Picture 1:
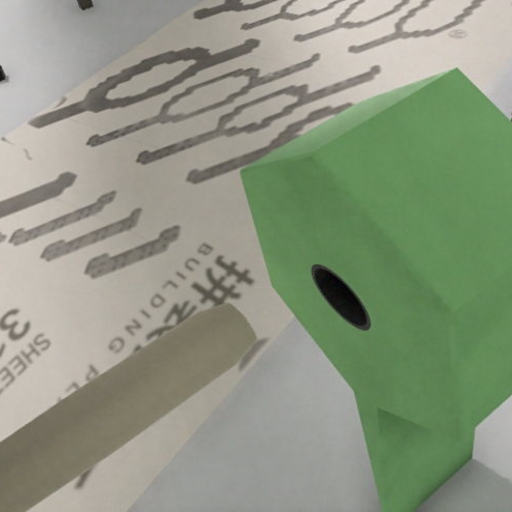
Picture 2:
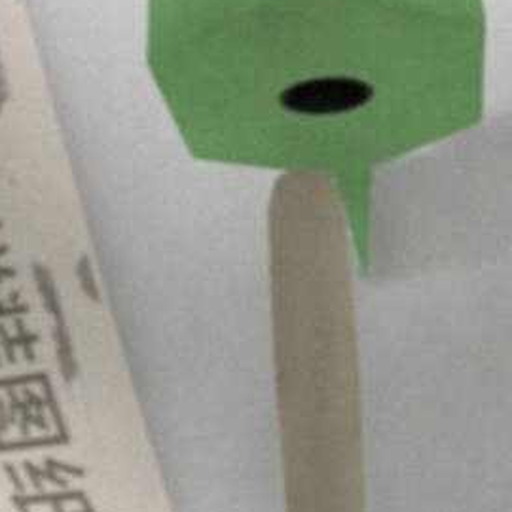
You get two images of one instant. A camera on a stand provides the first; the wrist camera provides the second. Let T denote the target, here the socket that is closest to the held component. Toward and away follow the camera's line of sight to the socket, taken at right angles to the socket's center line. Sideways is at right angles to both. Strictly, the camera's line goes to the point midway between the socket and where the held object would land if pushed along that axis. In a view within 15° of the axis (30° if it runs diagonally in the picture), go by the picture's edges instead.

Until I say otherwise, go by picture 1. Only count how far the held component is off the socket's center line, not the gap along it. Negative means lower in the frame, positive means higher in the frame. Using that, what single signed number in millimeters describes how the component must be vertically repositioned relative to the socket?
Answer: -5.9 mm
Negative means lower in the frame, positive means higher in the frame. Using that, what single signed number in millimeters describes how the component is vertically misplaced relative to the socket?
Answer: +5.9 mm
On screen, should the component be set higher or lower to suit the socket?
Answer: lower
